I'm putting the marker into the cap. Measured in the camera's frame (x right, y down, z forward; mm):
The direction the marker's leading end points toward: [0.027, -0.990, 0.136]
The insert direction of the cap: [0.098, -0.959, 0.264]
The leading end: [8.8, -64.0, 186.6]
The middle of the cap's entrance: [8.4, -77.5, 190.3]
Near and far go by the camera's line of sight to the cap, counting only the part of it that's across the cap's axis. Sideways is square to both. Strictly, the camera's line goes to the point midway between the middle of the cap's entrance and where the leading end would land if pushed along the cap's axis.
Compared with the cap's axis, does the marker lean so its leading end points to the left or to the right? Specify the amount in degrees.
left, 4 degrees
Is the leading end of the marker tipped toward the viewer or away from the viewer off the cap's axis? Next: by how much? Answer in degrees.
toward, 7 degrees
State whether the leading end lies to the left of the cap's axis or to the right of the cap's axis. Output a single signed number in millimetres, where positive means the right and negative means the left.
2
